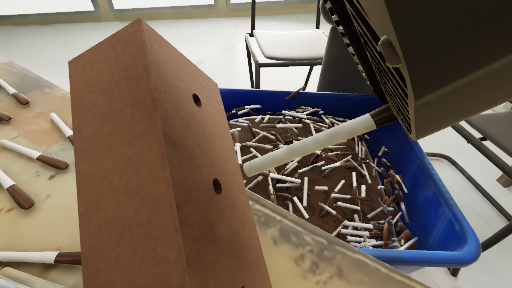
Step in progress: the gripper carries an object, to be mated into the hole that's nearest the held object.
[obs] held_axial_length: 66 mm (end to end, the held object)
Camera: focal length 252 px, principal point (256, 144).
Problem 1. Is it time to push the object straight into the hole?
No. Shift the object 2 mm toward the bottom of the picture and 1 mm to the far side. Then slide it straight in.
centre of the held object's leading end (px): (246, 170)
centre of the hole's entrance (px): (217, 186)
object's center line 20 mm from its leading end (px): (304, 147)
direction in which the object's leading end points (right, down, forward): [-0.88, 0.37, 0.28]
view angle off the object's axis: 69°
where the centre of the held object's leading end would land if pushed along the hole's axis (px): (213, 182)
